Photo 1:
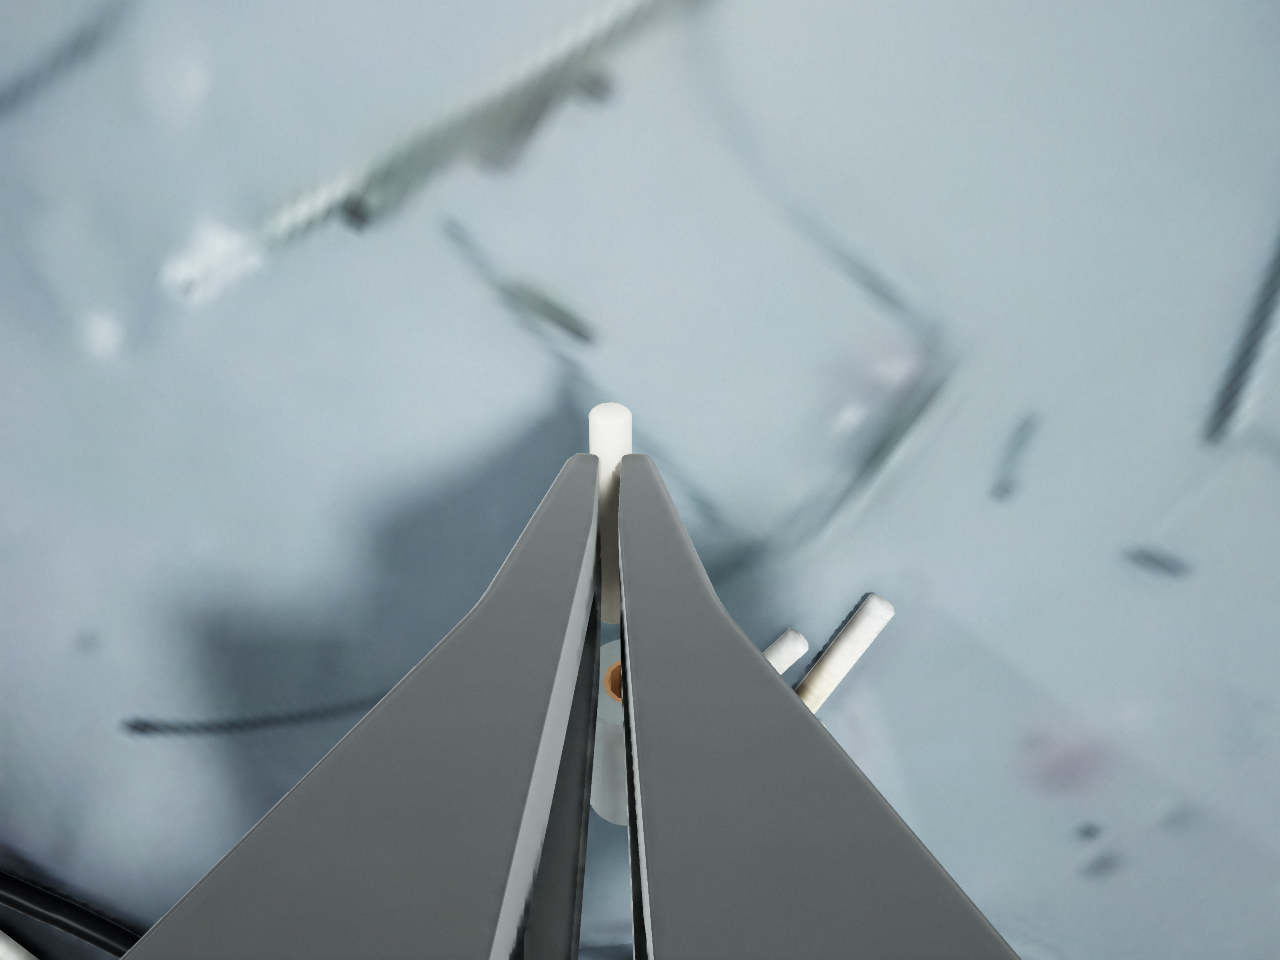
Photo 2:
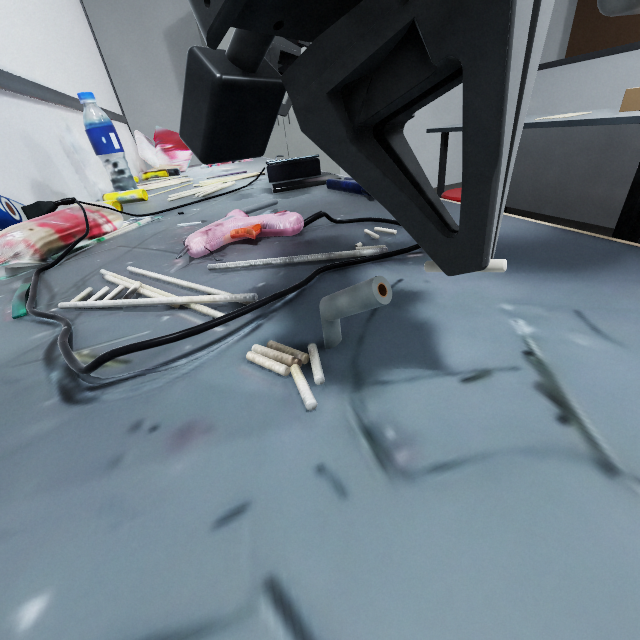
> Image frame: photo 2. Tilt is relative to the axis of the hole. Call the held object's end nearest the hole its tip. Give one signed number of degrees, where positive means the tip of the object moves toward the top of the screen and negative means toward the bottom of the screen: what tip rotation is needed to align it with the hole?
-19

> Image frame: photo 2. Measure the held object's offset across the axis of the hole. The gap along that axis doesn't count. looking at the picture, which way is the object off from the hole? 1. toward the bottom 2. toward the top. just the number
2

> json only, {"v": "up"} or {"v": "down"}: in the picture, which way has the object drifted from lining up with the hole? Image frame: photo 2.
{"v": "up"}

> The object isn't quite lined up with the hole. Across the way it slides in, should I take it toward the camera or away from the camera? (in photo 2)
toward

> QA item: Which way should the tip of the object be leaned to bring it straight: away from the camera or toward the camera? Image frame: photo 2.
The tip should be leaned 5° away from the camera.

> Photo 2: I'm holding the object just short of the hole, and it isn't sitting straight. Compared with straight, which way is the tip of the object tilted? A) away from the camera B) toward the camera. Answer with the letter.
B
